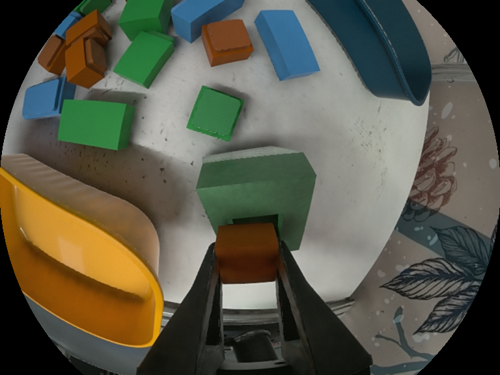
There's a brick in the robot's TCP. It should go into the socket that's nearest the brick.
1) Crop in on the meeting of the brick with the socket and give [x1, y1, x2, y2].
[180, 190, 310, 320]
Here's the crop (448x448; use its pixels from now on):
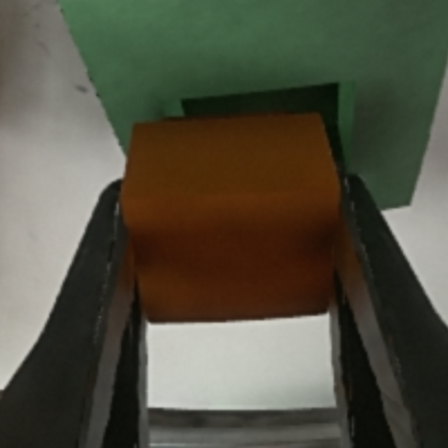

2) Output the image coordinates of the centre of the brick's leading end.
(229, 169)

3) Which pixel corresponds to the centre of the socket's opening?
(264, 145)

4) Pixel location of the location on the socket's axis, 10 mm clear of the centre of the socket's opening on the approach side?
(269, 190)

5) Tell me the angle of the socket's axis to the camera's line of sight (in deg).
57°

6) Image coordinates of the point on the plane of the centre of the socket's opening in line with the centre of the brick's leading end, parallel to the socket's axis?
(228, 150)

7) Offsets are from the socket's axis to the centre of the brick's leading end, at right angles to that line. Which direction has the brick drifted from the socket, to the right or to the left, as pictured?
It has drifted to the left.

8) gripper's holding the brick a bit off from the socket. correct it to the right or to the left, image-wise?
to the right

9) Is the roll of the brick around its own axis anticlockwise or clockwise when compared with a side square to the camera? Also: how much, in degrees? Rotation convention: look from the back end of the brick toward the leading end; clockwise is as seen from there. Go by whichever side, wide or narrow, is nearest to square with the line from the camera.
anticlockwise, 1°

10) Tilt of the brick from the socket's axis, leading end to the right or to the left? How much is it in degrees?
0°

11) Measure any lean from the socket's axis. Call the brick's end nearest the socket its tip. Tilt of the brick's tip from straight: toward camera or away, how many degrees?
Away, 19°

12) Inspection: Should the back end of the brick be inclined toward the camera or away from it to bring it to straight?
The back end should be inclined 19° away from the camera.

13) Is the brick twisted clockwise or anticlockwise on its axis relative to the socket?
clockwise
